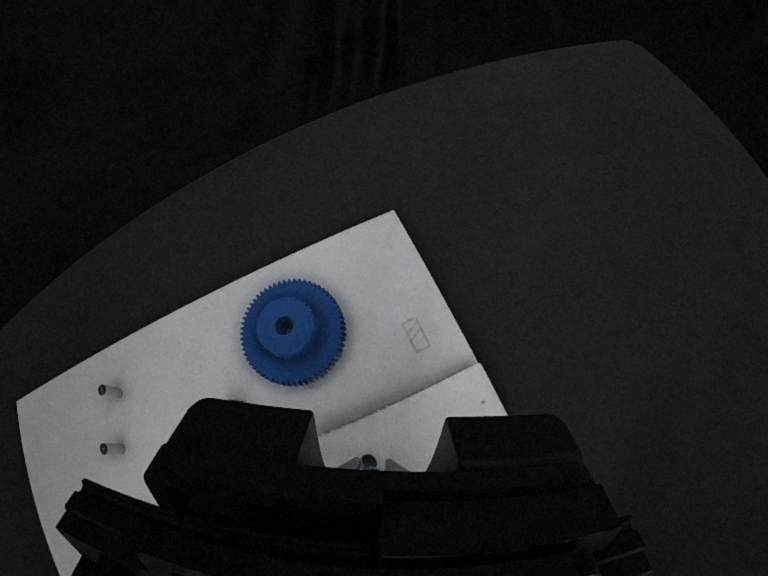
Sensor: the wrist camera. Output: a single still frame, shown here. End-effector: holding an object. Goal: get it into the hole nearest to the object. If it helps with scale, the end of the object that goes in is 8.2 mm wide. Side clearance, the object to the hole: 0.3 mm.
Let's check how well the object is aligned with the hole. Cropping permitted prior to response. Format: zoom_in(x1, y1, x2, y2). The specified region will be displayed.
zoom_in(330, 420, 430, 520)
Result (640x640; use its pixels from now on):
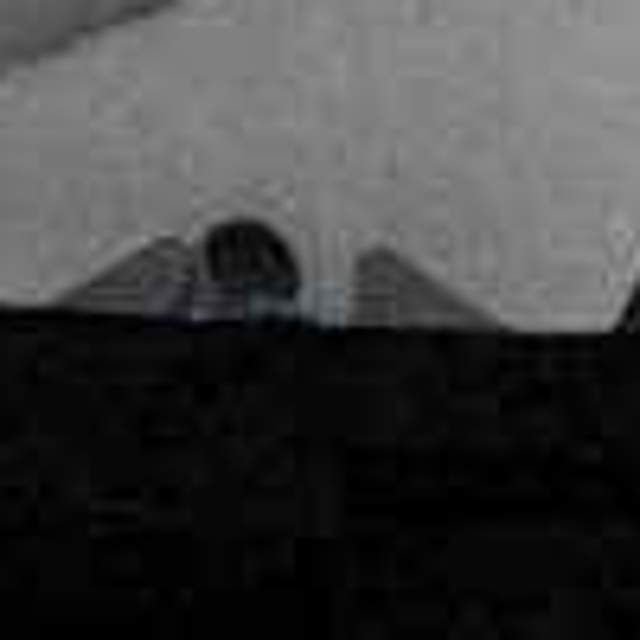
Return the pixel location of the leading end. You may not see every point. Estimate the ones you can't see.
x=257, y=337
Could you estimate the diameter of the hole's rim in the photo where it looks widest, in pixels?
114 px
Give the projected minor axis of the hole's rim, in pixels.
108 px
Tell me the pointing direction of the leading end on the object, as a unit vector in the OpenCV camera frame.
[-0.06, 0.36, 0.93]
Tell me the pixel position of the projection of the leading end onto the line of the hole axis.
x=239, y=276
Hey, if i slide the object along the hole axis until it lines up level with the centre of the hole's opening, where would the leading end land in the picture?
x=258, y=335
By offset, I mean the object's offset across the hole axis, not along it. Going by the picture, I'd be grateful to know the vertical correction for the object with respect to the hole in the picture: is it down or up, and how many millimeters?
Up, 5 mm
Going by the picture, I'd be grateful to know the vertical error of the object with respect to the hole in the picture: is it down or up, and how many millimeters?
Down, 5 mm
